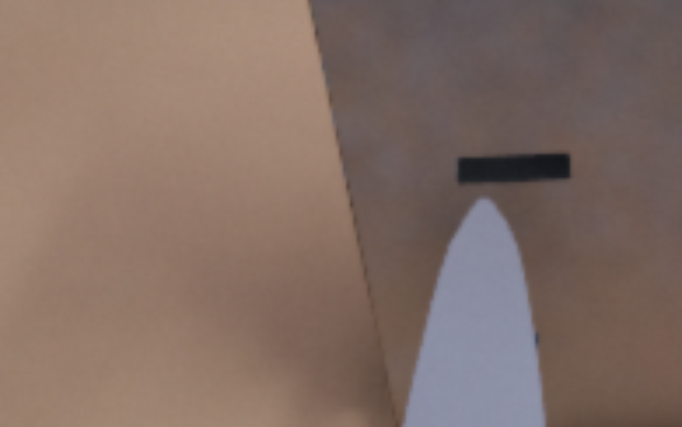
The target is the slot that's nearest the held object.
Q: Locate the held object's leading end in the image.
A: (484, 199)

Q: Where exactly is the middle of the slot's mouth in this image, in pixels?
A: (512, 169)

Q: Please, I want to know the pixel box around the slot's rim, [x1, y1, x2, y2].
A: [453, 152, 570, 184]

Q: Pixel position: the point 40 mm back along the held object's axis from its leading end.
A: (476, 413)

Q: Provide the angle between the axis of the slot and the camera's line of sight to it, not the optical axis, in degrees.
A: 41°

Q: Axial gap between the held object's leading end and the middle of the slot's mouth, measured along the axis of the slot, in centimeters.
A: 1.36 cm

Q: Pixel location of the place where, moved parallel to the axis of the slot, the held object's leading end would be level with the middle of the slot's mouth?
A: (486, 141)

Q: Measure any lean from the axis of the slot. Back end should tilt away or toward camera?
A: toward

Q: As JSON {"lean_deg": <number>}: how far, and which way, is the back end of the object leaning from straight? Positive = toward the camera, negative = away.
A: {"lean_deg": -3}

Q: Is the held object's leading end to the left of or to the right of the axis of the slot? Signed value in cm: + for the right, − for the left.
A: -0.42

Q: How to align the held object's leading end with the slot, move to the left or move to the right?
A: right

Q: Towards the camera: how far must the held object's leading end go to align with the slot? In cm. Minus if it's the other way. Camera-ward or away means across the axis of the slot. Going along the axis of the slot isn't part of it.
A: -0.57

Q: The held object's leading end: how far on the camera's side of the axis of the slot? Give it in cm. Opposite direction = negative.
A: 0.57

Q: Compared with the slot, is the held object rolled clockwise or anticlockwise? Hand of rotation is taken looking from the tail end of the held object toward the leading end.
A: clockwise

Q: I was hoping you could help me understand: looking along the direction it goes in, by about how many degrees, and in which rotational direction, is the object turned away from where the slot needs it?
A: 11° clockwise
